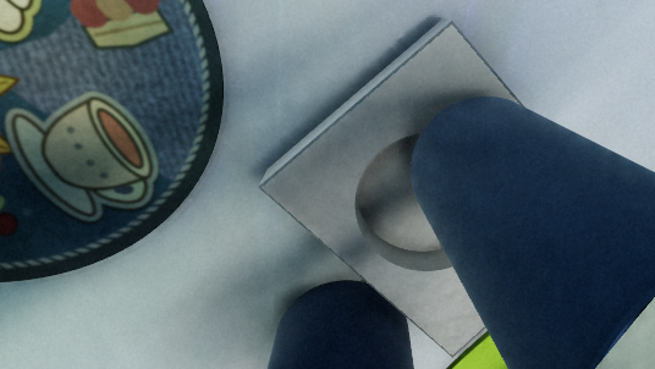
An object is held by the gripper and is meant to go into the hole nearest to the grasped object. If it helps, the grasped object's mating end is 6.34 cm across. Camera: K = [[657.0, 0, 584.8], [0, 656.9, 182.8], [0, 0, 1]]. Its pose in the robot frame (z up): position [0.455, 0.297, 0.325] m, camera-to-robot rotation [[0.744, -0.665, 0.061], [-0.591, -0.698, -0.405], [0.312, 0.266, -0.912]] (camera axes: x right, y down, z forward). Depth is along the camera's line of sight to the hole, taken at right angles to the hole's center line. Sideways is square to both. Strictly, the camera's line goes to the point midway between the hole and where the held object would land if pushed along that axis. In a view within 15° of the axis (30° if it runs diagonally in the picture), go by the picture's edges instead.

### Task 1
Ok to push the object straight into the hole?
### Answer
No. Tilt the object's rear end 3.9° left, pivoting on its leading end. Shift the object 27.7 mm left and 9.8 mm away from the camera. Then push it straight in.
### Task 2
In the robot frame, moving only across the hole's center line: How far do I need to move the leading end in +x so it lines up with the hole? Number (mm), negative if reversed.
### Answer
-29.3
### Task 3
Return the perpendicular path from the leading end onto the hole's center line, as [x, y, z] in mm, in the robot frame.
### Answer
[-29.3, -1.5, 0.0]
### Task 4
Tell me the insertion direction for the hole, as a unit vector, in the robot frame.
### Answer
[0.00, 0.00, -1.00]
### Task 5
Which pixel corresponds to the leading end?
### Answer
[484, 167]
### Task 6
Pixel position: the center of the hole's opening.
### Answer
[431, 203]
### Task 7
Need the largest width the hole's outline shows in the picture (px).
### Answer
149
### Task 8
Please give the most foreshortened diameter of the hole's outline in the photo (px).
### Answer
137
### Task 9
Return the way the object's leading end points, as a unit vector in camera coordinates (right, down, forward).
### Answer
[-0.38, -0.25, 0.89]
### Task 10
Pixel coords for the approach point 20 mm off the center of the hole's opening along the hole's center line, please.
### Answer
[436, 217]
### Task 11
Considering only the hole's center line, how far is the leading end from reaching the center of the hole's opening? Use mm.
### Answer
16.7 mm
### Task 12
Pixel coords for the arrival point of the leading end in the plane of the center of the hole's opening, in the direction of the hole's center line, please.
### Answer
[477, 159]
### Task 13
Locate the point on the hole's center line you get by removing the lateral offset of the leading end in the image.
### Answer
[435, 215]
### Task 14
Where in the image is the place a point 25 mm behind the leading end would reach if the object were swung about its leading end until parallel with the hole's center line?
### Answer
[494, 183]
